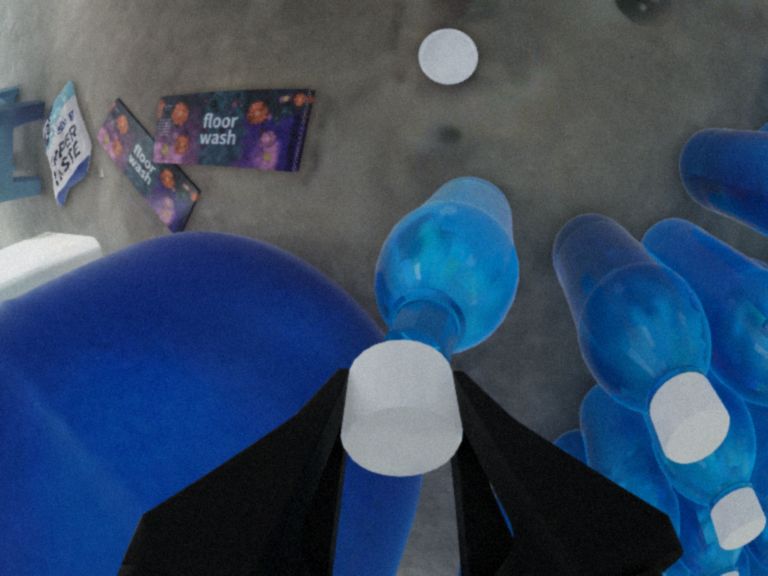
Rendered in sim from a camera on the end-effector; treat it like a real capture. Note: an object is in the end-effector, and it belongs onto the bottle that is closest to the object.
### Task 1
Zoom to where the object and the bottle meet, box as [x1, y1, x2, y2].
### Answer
[270, 270, 520, 520]
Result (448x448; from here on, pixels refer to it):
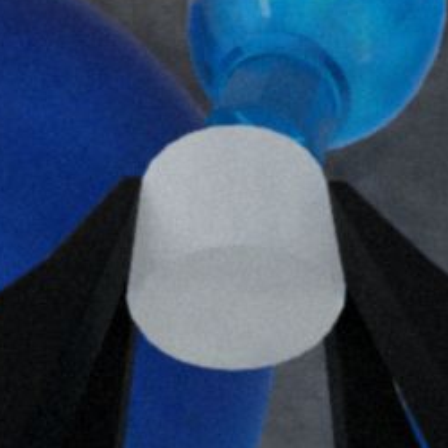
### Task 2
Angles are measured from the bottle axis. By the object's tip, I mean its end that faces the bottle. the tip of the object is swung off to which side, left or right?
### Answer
left
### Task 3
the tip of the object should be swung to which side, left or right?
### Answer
right
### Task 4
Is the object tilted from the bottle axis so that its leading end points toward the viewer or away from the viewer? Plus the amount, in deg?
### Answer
toward, 1 degree
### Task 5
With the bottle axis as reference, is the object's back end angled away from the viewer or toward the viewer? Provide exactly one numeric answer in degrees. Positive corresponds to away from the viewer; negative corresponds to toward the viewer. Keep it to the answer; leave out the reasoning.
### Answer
1
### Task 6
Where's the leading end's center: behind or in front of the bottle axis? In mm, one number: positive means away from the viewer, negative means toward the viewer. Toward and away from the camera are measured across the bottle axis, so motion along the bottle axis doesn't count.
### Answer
-4.8
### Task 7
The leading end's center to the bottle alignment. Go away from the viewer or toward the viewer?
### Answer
away
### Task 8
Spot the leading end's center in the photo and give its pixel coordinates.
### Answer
(233, 200)
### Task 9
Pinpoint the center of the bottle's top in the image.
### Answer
(256, 157)
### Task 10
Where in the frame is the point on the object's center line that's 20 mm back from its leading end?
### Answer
(236, 293)
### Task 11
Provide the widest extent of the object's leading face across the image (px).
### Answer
187 px
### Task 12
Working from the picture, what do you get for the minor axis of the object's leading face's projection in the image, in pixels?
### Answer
137 px
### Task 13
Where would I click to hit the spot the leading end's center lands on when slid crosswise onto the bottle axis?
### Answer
(228, 222)
